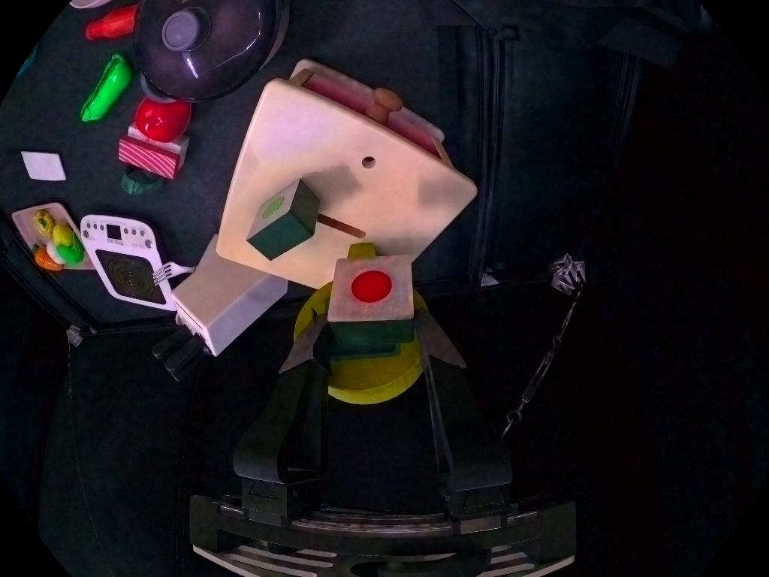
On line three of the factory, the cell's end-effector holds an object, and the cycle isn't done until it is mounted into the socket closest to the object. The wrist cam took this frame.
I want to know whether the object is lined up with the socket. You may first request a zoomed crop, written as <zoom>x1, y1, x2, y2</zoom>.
<zoom>290, 230, 490, 430</zoom>
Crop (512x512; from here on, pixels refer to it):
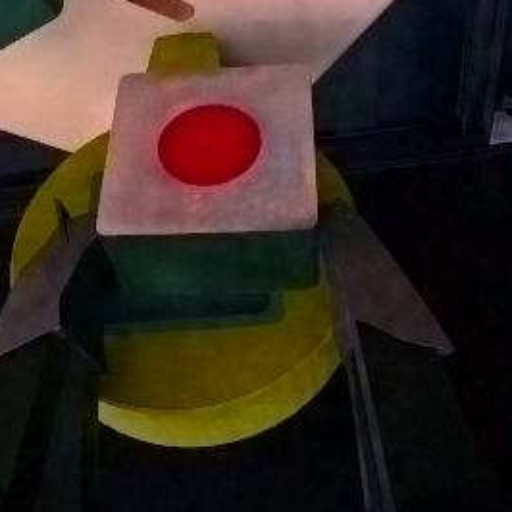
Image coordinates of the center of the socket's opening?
(179, 241)
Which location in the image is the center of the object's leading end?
(222, 210)
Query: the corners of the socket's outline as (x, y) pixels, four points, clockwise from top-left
(102, 180), (260, 165), (270, 312), (91, 324)
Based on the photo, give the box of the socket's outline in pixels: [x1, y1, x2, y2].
[91, 165, 270, 324]
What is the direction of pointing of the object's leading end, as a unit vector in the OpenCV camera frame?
[0.09, 0.62, 0.78]
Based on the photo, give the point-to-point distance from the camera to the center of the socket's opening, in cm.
17.2 cm
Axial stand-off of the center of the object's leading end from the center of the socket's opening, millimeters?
21.6 mm
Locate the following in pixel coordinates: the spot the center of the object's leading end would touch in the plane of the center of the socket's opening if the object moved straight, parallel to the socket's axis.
(234, 264)
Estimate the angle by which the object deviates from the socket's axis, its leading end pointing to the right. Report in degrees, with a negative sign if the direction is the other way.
0
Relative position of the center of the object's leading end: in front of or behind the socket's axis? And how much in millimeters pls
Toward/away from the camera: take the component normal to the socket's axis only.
in front, 9.6 mm
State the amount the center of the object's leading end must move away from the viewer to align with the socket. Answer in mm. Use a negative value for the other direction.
9.6
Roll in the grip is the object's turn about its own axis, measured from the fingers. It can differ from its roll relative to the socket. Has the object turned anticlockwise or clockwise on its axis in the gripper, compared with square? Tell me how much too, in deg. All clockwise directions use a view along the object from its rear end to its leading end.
clockwise, 2 deg
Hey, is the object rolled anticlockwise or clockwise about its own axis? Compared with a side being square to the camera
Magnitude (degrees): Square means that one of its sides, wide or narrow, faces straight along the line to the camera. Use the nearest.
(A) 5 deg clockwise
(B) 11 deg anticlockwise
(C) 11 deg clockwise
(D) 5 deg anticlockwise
C
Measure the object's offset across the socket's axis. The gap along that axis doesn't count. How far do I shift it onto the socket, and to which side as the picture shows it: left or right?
10.5 mm to the left
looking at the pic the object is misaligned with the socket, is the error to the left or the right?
to the right
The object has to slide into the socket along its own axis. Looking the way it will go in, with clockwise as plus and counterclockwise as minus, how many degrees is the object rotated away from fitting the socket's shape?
+3°
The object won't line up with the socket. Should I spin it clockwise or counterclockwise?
Spin it 3° counterclockwise.
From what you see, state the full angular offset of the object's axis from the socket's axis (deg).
1 deg
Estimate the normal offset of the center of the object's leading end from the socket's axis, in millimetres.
14.2 mm
